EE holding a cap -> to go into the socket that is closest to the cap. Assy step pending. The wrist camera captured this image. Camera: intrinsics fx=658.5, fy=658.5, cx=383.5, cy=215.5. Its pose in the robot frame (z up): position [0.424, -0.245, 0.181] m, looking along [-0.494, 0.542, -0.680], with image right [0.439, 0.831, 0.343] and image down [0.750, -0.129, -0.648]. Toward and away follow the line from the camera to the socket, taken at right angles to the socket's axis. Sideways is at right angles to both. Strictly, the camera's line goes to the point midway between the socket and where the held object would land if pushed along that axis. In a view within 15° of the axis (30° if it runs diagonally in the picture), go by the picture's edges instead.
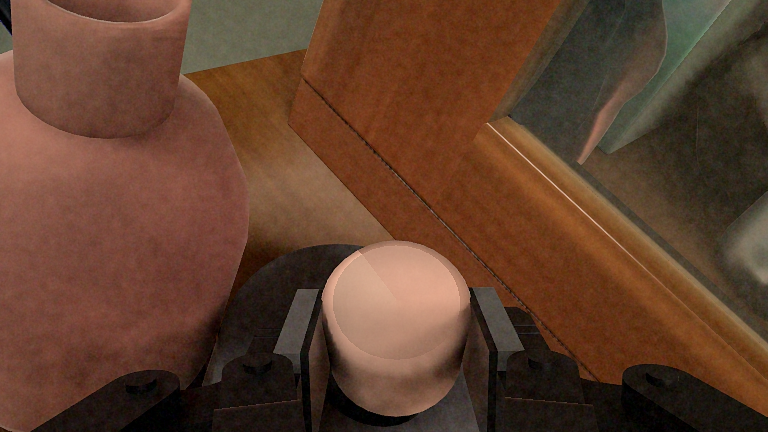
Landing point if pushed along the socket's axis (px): (384, 366)
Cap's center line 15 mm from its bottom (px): (395, 324)
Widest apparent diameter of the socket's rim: 133 px
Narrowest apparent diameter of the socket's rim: 109 px
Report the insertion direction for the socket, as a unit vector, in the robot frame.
[0.00, 0.00, -1.00]
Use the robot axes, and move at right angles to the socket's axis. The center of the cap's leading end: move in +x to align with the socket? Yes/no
No
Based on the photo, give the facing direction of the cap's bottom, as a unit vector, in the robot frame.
[0.02, 0.38, -0.93]
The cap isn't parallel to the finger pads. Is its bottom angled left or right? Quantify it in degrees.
0 deg
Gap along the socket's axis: 8.3 mm
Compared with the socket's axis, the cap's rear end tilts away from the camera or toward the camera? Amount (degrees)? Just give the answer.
Toward, 18 deg
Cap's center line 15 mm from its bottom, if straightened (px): (417, 317)
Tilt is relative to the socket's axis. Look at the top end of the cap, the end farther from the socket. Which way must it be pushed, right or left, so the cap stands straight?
Right
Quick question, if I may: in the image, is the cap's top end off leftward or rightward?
It is off 13° leftward.
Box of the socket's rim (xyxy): [309, 307, 433, 426]
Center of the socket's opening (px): (373, 363)
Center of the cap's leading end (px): (395, 350)
